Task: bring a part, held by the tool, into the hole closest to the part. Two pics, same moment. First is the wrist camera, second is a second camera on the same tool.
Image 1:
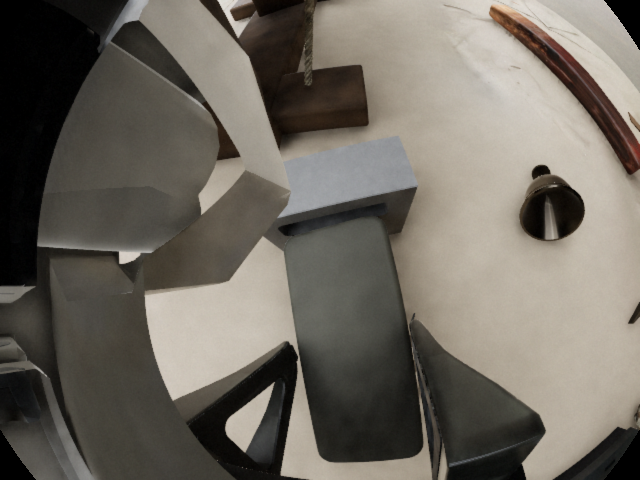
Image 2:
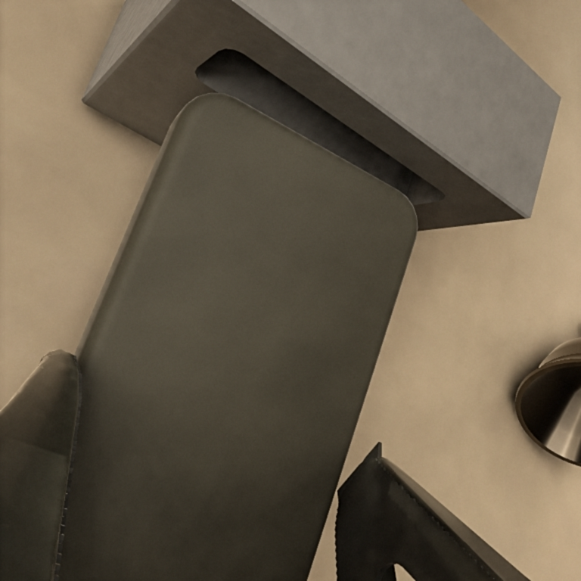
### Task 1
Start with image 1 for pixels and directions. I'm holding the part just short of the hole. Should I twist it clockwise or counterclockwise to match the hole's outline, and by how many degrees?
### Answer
Clockwise, 8 degrees.

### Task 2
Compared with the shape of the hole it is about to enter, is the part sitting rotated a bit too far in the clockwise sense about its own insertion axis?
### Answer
No

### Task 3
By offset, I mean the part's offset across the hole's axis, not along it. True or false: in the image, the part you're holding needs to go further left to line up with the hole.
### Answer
False

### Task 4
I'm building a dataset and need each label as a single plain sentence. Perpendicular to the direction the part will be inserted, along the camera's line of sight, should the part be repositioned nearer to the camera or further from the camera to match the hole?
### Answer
It should be repositioned nearer to the camera.

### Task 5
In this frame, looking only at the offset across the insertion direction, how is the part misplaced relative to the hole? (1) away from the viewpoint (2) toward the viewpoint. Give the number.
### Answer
1

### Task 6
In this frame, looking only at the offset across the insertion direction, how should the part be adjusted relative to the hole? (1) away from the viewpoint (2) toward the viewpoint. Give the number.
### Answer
2
